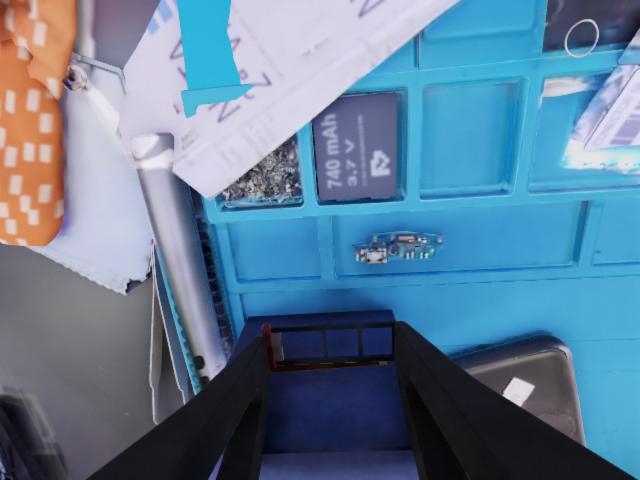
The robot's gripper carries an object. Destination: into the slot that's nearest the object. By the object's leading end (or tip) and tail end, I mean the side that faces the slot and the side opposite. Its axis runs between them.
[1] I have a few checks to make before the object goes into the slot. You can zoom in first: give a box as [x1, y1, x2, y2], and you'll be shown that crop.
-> [210, 200, 490, 480]
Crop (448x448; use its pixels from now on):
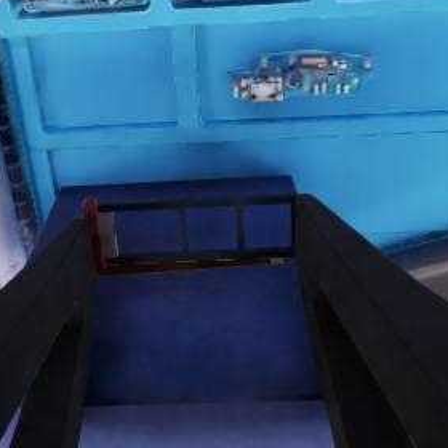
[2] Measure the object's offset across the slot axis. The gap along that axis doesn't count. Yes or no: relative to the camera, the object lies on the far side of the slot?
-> No
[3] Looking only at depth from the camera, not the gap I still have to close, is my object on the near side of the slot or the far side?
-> It's on the near side.
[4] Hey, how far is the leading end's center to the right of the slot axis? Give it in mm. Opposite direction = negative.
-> 3.3
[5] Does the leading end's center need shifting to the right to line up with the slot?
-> no
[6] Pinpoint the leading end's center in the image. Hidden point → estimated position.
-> [195, 266]
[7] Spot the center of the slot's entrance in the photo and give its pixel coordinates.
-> [179, 267]
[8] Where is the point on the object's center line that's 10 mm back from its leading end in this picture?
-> [191, 224]
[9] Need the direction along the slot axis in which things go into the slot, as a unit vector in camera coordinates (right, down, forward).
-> [0.08, 0.95, 0.31]
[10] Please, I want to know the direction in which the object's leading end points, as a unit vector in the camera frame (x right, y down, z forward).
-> [0.07, 0.95, 0.31]
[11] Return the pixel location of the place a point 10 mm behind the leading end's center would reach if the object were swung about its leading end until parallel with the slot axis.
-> [191, 224]
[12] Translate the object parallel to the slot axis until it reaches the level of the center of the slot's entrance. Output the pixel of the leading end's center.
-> [198, 308]
